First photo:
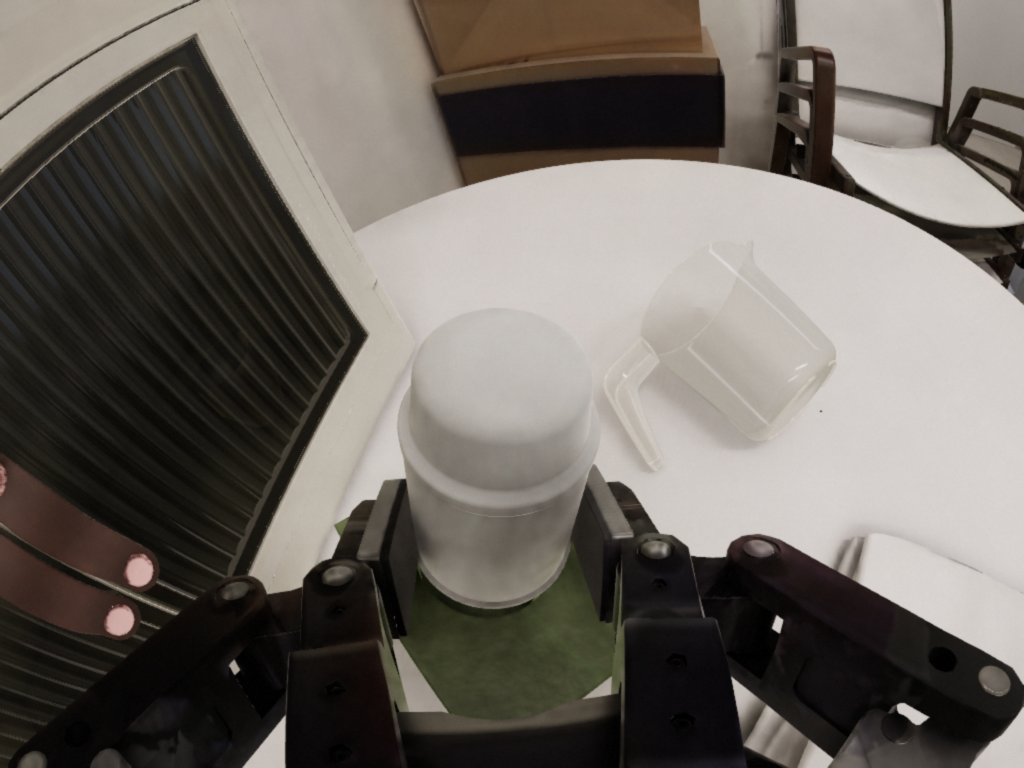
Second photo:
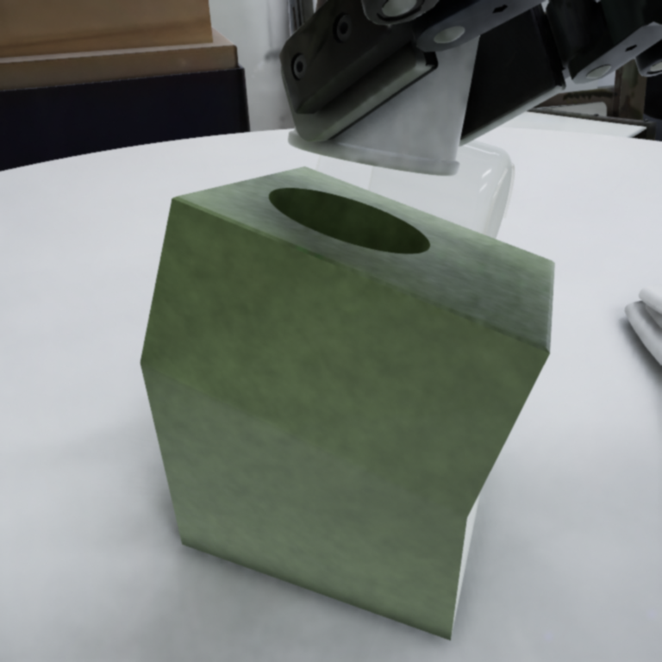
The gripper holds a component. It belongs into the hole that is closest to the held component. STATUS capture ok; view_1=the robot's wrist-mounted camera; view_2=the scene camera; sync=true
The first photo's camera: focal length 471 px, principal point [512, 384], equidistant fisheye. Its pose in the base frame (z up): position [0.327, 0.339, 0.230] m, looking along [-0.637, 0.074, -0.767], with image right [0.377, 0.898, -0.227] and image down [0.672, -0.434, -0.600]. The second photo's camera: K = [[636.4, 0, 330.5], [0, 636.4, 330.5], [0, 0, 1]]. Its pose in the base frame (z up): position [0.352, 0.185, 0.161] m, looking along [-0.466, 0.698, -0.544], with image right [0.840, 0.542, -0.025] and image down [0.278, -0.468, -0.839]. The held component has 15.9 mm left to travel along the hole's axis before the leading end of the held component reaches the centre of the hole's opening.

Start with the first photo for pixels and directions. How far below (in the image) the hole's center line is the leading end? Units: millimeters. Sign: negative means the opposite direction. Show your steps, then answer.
Leading end at [491, 534], hole at [486, 547]
Gap along the axis ≈ 15.9 mm
Pushed straight in, it lands at [487, 548]
Its miss has a component of 1.2 px down in the image
Scale that way ≈ 3.08 px/mm
Offset = 1.2 / 3.08 = 0.4 mm
Answer: 0.4
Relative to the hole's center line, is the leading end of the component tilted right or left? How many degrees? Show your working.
Leading end at [491, 534]
50 mm back along its center line: [501, 430]
If it were straight, that would be at [508, 461]
The difference has a component of 7.1 px left
At about 5.36 px/mm, that's 7.1 / 5.36 = 1.3 mm
Its rear end leans asin(1.3 / 50) = 1° that way, so its leading end points right
Answer: Right, 1 degree
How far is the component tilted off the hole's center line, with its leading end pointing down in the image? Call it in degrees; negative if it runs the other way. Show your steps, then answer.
Leading end at [491, 534]
50 mm back along its center line: [501, 430]
If it were straight, that would be at [508, 461]
The difference has a component of 32.2 px up in the image
At about 4.81 px/mm, that's 32.2 / 4.81 = 6.7 mm
Its rear end leans asin(6.7 / 50) = 8° that way, so its leading end points down in the image
Answer: 8
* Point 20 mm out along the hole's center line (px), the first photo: [490, 529]
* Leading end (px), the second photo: [371, 161]
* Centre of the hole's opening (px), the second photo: [350, 218]
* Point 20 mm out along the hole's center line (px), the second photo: [374, 144]
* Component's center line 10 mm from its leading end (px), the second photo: [379, 120]
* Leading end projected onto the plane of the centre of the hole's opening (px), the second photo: [352, 219]
